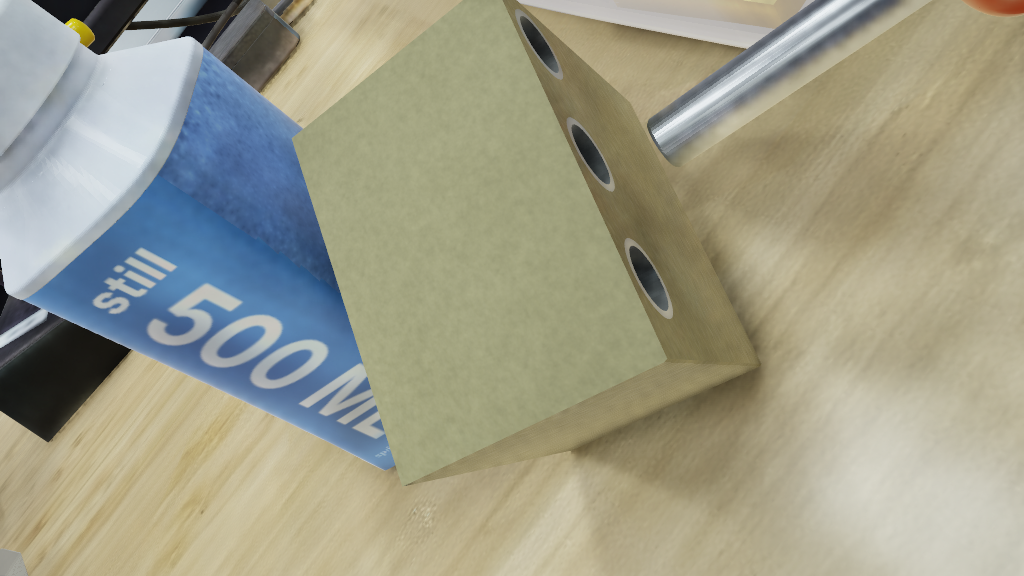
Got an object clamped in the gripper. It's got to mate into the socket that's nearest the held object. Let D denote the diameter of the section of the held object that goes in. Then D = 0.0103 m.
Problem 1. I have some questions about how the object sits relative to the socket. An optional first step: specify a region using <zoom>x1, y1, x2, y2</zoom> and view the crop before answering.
<zoom>460, 0, 840, 380</zoom>
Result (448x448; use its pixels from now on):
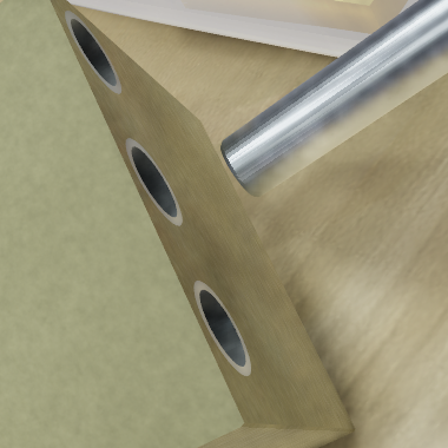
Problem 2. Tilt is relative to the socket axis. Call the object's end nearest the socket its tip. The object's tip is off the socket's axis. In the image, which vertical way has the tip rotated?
Down
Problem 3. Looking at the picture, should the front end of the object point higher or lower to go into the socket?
higher
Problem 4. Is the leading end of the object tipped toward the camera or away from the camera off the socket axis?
away
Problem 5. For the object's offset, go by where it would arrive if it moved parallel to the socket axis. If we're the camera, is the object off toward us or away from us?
away from us
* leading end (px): (238, 170)
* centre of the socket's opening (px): (154, 181)
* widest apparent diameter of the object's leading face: 68 px
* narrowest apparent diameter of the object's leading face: 14 px
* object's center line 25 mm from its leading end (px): (390, 65)
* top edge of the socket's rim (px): (133, 146)
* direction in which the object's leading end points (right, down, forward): [-0.74, 0.49, 0.45]
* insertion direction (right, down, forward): [-0.79, 0.46, 0.40]
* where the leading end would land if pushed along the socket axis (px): (177, 208)
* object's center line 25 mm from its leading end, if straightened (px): (395, 74)
